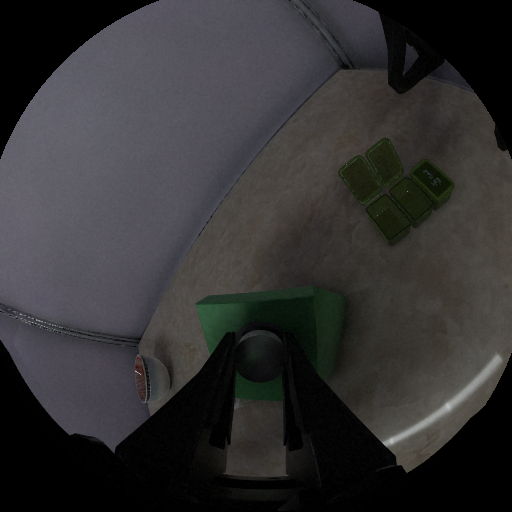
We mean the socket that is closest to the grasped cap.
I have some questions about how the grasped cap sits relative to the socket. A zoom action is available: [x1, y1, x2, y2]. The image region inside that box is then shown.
[200, 300, 300, 400]
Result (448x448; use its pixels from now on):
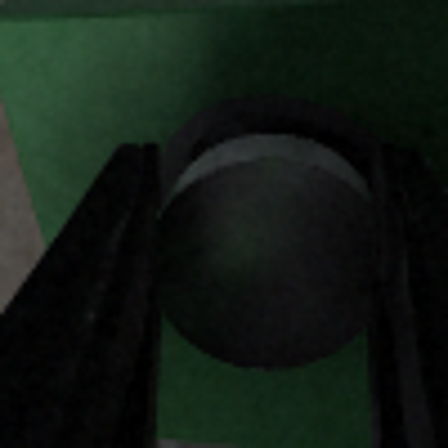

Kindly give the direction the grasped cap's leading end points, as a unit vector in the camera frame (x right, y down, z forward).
[0.03, 0.19, 0.98]

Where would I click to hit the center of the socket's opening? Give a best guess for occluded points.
[281, 209]

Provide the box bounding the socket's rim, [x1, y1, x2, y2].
[176, 115, 390, 291]

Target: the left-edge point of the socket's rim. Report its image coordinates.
[179, 170]

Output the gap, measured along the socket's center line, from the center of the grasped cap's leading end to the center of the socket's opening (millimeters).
7.2 mm

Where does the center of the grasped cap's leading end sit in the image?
[270, 236]

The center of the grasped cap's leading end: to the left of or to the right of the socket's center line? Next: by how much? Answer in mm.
0.0 mm

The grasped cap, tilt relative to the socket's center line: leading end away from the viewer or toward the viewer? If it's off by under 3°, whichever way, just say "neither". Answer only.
away

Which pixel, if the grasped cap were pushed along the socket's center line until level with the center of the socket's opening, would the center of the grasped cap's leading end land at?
[282, 207]

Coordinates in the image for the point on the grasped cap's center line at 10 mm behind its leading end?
[269, 261]

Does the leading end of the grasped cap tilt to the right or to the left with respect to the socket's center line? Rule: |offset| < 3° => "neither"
left
